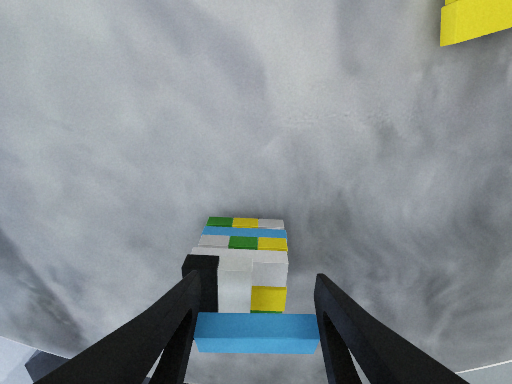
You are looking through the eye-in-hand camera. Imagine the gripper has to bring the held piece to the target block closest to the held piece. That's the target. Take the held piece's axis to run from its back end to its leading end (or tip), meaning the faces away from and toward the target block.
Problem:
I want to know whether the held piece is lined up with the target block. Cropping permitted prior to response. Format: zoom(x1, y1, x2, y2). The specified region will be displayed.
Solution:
zoom(170, 170, 350, 350)
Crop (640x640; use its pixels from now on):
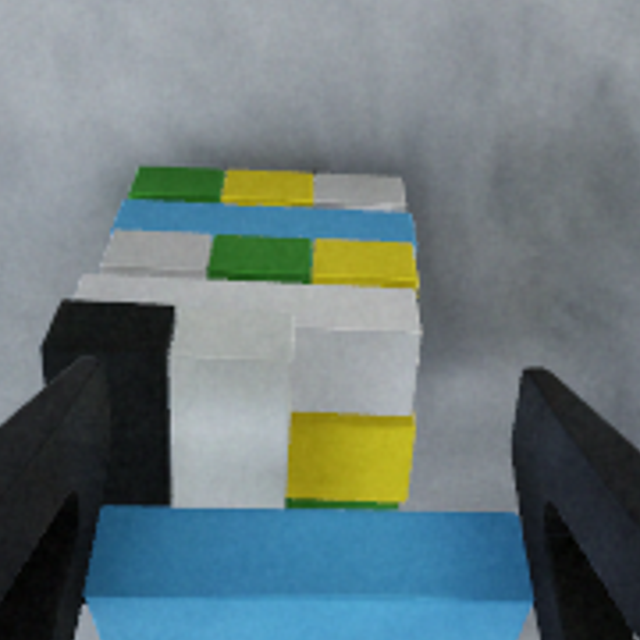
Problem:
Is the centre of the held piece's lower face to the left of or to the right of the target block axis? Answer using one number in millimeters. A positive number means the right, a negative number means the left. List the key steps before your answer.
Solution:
Leading end at (308, 537), target block at (348, 465)
Gap along the axis ≈ 20.9 mm
Pushed straight on, it lands at (310, 411)
Its miss has a component of 37.7 px to the left
Scale that way ≈ 6.55 px/mm
Offset = 37.7 / 6.55 = 5.8 mm
=> -5.8
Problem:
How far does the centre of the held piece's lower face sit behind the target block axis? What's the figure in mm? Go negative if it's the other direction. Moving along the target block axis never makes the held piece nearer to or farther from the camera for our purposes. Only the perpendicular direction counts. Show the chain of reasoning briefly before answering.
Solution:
Leading end at (308, 537), target block at (348, 465)
Gap along the axis ≈ 20.9 mm
Pushed straight on, it lands at (310, 411)
Its miss has a component of 53.7 px toward the viewer
Scale that way ≈ 4.81 px/mm
Offset = 53.7 / 4.81 = 11.2 mm
=> -11.2
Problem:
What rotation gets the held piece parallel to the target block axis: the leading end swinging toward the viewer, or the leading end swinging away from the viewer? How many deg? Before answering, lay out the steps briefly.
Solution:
Leading end at (308, 537)
10 mm back along its center line: (307, 625)
If it were straight, that would be at (307, 615)
The difference has a component of 12.8 px away from the viewer
At about 5.49 px/mm, that's 12.8 / 5.49 = 2.3 mm
Its back end leans asin(2.3 / 10) = 13° that way, so its leading end points toward the viewer
=> 13 deg away
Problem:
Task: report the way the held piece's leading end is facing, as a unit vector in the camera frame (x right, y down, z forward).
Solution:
[0.01, -0.61, 0.79]
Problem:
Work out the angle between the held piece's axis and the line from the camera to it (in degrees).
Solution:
66
